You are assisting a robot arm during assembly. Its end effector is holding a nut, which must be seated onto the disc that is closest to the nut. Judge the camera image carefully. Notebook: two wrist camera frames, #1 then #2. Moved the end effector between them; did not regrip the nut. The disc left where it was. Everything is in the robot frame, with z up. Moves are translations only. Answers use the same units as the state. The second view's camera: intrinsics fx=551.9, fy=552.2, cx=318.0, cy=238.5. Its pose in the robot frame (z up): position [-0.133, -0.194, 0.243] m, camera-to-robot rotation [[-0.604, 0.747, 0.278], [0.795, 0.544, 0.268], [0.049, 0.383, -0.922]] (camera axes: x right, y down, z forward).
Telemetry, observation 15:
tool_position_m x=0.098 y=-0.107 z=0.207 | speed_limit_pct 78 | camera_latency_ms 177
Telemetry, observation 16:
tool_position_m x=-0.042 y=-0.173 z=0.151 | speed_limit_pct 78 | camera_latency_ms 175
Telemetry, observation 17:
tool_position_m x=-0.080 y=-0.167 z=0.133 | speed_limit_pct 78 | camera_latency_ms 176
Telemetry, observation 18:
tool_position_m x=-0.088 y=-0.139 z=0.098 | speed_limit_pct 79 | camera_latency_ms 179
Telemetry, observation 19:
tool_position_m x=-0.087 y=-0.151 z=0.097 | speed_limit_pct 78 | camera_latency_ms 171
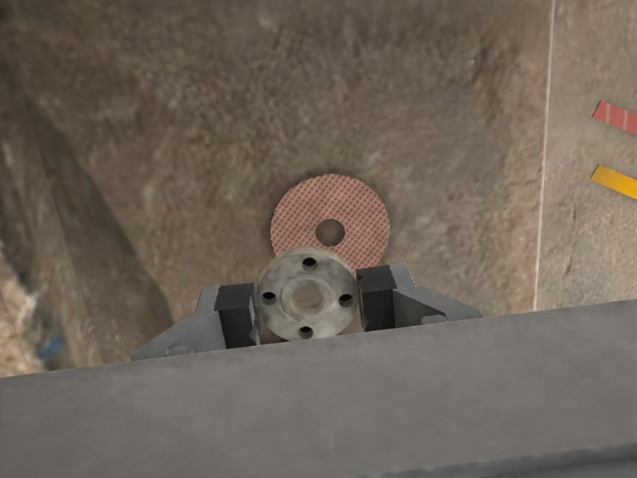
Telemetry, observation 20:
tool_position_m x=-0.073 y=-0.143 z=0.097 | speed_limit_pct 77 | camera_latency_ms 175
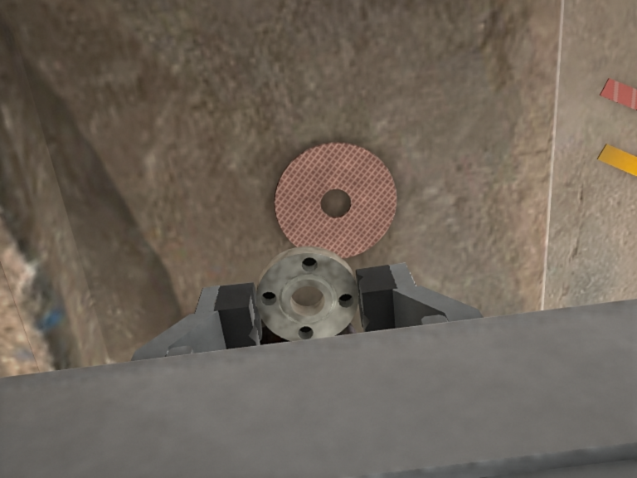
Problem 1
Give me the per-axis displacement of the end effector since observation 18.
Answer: x=0.015 y=-0.004 z=-0.001

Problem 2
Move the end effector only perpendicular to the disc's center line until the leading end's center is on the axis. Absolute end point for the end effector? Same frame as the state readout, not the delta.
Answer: x=-0.072 y=-0.119 z=0.097

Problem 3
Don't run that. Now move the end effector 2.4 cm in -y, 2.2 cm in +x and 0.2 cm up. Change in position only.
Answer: x=0.022 y=-0.024 z=0.002
